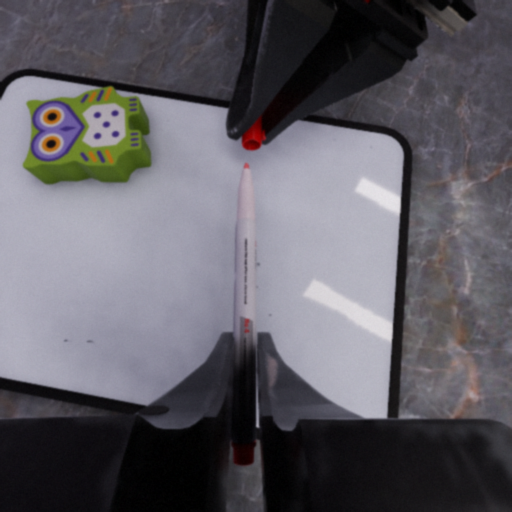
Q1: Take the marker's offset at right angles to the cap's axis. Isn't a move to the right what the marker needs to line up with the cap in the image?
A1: Yes
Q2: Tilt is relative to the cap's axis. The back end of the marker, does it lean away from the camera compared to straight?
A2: No
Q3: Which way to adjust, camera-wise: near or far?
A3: Far.
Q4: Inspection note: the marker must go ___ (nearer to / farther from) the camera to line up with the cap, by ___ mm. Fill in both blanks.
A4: Farther from, 3.6 mm
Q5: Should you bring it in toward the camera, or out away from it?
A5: Out away from it
